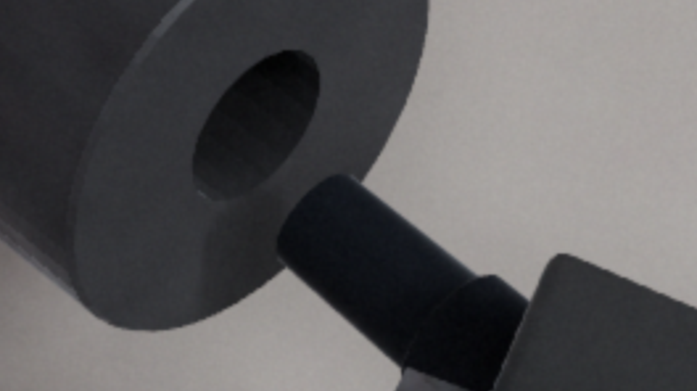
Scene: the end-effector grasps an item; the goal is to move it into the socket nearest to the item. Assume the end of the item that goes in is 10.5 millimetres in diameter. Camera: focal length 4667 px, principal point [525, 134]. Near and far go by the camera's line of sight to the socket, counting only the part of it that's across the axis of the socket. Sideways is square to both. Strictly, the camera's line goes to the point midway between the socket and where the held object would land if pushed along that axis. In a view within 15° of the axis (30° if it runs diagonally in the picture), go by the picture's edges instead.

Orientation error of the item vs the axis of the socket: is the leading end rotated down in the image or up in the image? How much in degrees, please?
3 deg up

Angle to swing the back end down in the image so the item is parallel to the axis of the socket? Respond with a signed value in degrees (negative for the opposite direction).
-3

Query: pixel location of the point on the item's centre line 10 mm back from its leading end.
[414, 300]

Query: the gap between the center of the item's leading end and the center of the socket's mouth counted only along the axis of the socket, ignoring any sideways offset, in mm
8.1

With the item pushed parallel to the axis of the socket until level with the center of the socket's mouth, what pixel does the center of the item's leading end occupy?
[237, 159]

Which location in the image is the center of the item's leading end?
[316, 218]

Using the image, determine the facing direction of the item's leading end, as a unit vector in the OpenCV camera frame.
[-0.71, -0.57, 0.41]

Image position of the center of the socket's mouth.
[256, 125]

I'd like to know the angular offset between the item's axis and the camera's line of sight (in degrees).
65

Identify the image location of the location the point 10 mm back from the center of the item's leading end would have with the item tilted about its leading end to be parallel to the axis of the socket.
[414, 293]

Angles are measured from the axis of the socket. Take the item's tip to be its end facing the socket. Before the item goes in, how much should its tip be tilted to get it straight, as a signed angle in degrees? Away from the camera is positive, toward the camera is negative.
+4°

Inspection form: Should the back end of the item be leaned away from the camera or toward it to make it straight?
The back end should be leaned 4° toward the camera.
